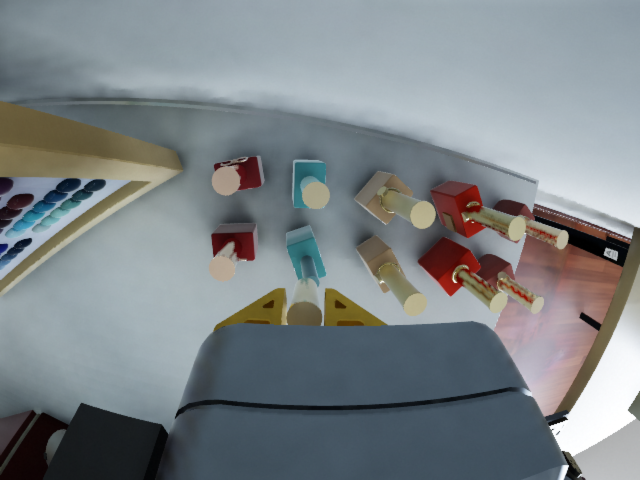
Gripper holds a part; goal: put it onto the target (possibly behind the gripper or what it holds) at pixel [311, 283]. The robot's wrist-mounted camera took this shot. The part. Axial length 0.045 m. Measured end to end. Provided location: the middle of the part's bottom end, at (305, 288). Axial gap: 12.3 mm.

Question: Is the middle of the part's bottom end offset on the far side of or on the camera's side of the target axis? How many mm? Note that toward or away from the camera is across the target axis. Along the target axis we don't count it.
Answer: 3 mm to the camera's side

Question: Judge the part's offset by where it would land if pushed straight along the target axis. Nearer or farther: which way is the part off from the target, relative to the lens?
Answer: Nearer

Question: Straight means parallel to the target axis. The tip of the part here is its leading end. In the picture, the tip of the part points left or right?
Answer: right

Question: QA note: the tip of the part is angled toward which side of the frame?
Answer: Right

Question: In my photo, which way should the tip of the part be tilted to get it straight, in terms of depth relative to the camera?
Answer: Toward the camera

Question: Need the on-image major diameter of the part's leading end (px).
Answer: 23

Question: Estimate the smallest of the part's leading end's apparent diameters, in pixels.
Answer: 22

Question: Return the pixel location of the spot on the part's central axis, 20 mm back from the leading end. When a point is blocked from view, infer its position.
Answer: (305, 299)

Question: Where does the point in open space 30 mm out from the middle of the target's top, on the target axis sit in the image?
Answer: (316, 307)

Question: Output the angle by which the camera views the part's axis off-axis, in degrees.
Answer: 15.9

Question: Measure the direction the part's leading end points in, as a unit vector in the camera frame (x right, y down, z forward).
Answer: [-0.03, -0.12, 0.99]

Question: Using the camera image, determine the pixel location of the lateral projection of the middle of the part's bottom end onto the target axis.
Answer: (313, 292)

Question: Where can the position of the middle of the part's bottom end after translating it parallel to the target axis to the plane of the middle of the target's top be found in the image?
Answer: (304, 279)

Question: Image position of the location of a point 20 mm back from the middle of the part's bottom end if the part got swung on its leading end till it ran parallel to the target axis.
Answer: (308, 305)
